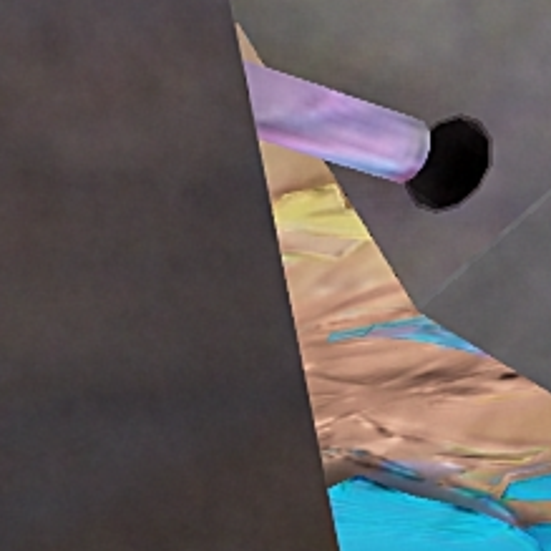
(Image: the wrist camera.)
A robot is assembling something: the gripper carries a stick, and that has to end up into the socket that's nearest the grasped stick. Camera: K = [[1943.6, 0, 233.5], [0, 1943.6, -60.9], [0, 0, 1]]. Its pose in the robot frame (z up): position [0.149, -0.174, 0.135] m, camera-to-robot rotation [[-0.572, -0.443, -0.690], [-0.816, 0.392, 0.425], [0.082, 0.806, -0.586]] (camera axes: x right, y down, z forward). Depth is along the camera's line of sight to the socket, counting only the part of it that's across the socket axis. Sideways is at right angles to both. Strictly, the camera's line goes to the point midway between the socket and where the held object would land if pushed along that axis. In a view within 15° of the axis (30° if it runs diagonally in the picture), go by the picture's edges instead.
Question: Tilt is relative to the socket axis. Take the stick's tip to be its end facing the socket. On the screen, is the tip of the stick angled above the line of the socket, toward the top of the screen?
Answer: Yes
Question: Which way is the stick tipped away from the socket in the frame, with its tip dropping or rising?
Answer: rising
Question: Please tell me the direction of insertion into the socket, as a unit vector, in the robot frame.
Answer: [-1.00, 0.00, 0.00]
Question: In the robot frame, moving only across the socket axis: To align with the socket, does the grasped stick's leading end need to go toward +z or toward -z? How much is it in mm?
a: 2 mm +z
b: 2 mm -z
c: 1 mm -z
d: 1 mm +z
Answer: a
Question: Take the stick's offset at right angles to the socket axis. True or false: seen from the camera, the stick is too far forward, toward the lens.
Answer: False
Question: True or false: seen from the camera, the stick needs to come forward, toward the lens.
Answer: True
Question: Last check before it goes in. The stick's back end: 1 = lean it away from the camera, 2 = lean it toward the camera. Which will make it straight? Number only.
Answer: 2
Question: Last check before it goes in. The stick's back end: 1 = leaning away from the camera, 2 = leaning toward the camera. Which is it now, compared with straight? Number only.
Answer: 1
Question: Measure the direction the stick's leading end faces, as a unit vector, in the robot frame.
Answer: [-0.97, -0.22, -0.07]
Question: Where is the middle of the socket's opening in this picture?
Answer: (448,163)
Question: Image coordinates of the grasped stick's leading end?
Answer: (407,150)
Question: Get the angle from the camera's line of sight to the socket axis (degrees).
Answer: 37
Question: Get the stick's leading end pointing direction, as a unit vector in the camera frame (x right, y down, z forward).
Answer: [0.73, 0.29, 0.62]
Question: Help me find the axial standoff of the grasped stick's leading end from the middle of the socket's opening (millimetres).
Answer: 1
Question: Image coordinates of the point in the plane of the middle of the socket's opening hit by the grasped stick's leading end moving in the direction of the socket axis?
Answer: (415,156)
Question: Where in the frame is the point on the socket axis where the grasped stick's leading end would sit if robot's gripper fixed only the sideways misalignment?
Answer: (440,157)
